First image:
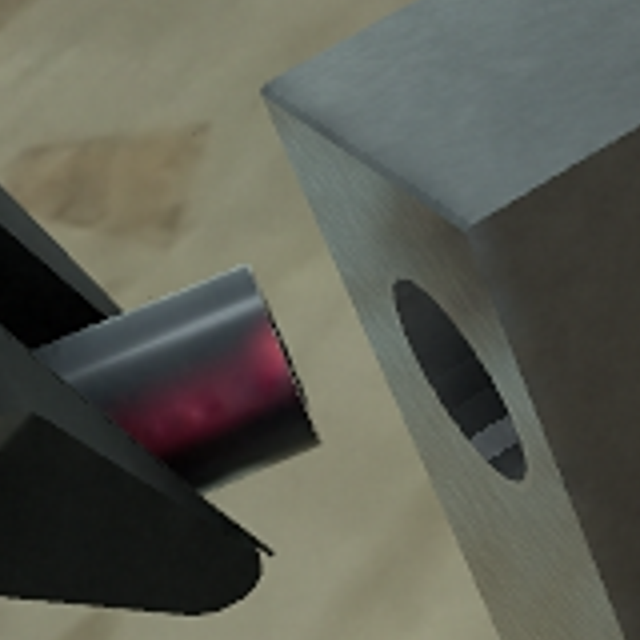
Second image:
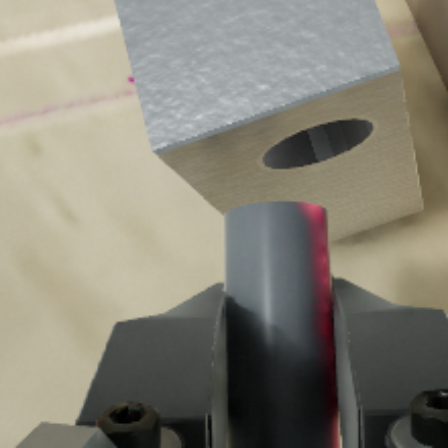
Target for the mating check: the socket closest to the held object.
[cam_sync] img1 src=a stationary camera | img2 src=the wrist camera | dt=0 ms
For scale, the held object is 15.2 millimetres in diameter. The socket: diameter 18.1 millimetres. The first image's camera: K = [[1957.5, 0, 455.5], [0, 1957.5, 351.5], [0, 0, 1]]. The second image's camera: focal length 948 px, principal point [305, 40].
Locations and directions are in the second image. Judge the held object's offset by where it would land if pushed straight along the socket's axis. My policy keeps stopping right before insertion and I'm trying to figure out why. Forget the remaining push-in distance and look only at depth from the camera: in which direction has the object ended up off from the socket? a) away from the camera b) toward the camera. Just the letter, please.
b
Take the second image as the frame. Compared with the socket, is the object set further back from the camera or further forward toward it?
Further forward
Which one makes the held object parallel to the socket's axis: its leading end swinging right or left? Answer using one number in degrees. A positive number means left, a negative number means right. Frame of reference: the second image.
+14.6
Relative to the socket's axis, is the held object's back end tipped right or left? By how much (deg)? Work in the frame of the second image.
14.6 deg left
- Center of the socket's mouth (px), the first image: [458, 381]
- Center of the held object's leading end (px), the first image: [286, 354]
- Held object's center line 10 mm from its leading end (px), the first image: [166, 403]
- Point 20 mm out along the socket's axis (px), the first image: [234, 518]
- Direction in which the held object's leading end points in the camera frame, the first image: [0.92, -0.38, 0.04]
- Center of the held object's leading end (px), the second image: [275, 214]
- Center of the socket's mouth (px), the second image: [318, 144]
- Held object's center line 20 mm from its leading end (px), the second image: [280, 356]
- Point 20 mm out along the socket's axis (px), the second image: [359, 268]
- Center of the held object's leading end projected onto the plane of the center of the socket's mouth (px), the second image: [258, 156]
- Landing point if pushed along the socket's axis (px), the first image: [387, 294]
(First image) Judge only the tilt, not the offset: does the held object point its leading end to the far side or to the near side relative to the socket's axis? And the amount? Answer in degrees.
11.6 deg to the near side
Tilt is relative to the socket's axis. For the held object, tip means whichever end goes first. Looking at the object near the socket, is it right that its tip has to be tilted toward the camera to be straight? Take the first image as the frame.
No
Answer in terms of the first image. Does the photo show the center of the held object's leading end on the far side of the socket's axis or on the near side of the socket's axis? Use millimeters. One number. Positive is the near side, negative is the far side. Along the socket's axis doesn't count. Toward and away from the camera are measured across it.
-5
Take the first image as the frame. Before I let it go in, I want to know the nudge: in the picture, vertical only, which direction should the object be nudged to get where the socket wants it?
Down
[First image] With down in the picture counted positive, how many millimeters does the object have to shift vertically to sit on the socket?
9 mm
